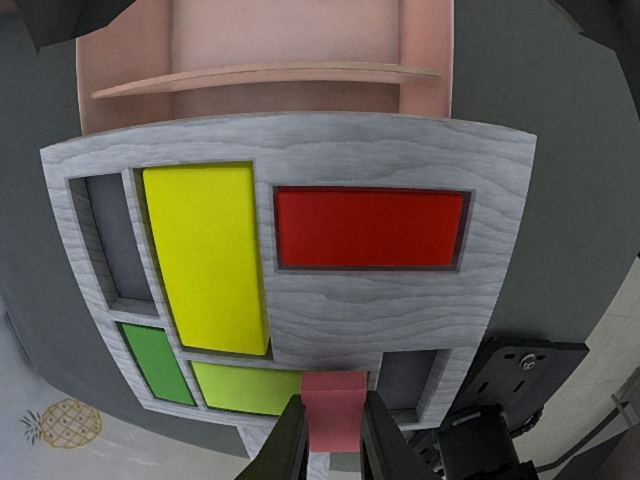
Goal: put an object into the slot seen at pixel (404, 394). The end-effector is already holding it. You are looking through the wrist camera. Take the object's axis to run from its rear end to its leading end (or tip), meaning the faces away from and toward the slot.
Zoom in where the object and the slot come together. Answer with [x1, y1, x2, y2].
[190, 130, 540, 480]
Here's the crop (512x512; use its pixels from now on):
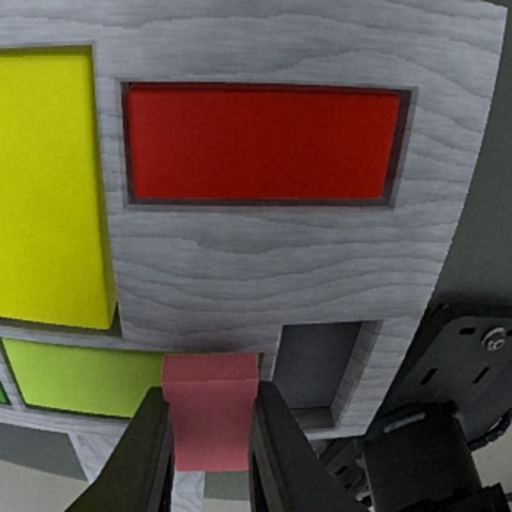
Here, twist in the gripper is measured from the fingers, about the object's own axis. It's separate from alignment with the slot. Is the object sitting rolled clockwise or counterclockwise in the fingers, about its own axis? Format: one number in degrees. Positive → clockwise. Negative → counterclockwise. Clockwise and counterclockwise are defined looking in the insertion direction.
-1
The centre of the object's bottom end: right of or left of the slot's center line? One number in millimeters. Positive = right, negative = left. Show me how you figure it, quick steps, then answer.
Leading end at [211, 408], slot at [314, 387]
Gap along the axis ≈ 3.2 mm
Pushed straight in, it lands at [211, 397]
Its miss has a component of 104.0 px left
Scale that way ≈ 4.18 px/mm
Offset = 104.0 / 4.18 = 24.9 mm
Final answer: -24.9
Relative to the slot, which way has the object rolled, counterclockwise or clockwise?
Counterclockwise
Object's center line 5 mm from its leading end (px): [211, 425]
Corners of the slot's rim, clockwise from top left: [281, 325], [382, 320], [336, 430], [258, 435]
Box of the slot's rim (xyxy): [258, 320, 382, 435]
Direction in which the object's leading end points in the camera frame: [0.02, -0.44, 0.90]
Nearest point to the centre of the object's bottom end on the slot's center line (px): [316, 398]
